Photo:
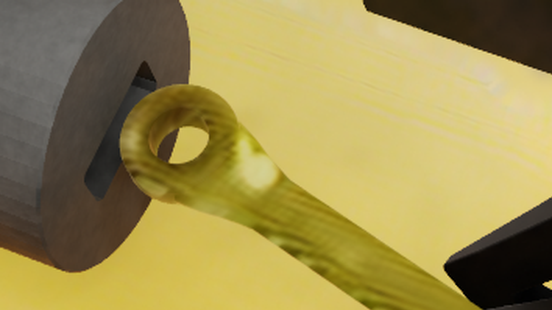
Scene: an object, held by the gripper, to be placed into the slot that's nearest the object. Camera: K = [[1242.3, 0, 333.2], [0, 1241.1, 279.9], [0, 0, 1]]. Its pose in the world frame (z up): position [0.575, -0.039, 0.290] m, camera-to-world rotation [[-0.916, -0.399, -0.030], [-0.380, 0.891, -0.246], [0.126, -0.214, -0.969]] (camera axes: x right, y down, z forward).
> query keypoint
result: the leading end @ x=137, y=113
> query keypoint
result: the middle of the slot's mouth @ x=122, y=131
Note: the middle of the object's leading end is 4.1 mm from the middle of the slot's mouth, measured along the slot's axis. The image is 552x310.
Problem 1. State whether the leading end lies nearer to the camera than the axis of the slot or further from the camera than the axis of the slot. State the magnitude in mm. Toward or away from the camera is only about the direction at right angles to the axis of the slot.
5.5 mm nearer

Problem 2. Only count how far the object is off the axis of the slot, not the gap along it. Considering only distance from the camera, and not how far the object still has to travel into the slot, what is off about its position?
It is too close to the camera

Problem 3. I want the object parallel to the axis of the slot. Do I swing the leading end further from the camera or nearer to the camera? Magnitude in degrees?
5° nearer

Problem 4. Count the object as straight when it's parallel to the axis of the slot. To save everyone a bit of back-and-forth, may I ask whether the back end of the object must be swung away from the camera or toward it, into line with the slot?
Away

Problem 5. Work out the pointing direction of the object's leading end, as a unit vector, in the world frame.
[0.93, -0.25, -0.26]

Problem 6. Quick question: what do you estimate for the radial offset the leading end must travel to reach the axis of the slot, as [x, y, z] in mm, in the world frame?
[-1.6, 2.3, -6.3]

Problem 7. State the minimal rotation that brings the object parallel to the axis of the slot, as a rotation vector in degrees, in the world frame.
[4, -1, 14]

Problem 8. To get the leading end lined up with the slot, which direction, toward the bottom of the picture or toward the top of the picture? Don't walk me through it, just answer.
Down

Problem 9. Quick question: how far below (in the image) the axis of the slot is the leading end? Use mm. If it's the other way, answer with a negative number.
-4.2

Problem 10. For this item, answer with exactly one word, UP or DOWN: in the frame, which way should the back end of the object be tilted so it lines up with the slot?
UP

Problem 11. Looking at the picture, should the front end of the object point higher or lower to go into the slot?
lower

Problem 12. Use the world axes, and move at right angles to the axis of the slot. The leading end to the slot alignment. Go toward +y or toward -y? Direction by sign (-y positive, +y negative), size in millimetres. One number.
-2.3

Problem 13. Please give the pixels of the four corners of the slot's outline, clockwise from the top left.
x=144, y=57, x=159, y=87, x=99, y=205, x=81, y=180

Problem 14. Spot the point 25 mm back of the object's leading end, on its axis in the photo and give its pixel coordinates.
x=237, y=181

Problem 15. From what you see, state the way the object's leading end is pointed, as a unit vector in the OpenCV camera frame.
[-0.79, -0.54, 0.28]

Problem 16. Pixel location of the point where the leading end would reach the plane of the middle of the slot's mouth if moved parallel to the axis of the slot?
x=117, y=107

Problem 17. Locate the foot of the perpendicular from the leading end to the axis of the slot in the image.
x=140, y=138

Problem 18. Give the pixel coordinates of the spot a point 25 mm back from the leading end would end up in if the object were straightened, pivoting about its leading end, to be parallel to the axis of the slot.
x=255, y=154

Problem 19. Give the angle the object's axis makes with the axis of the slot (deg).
14
